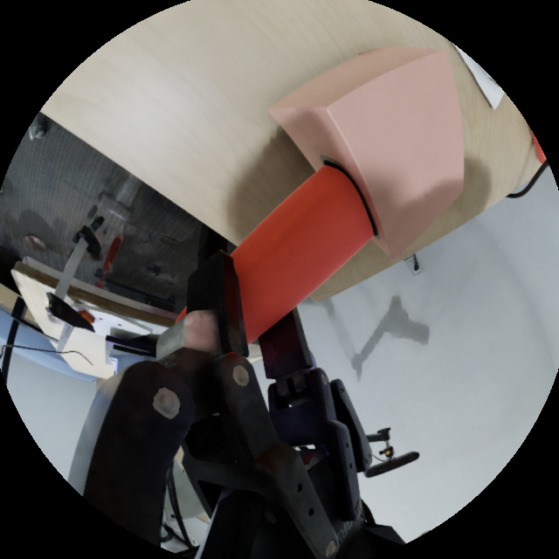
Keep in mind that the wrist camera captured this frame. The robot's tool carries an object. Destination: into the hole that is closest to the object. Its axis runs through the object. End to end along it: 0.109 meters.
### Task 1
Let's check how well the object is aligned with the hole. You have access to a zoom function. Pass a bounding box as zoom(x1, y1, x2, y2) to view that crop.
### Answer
zoom(200, 150, 420, 370)
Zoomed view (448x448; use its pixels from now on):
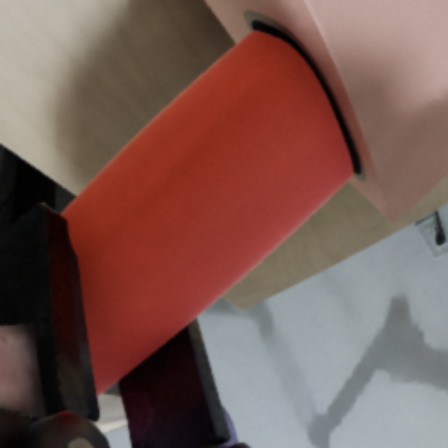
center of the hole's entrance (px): (312, 103)
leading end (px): (308, 109)
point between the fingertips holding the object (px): (95, 278)
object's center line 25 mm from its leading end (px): (219, 190)
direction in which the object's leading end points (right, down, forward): [0.72, -0.67, -0.19]
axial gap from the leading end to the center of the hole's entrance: 0.0023 m
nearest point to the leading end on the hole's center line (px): (305, 109)
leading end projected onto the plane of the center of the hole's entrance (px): (316, 103)
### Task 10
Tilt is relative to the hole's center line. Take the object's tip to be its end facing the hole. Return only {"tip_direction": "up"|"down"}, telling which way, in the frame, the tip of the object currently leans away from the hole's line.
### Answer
{"tip_direction": "up"}
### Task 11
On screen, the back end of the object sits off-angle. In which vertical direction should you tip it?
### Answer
Up
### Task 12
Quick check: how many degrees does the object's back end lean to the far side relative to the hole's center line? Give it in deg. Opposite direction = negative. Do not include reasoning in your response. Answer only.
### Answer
-5
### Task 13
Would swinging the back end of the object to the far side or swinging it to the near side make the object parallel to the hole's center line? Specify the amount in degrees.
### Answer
5° to the far side
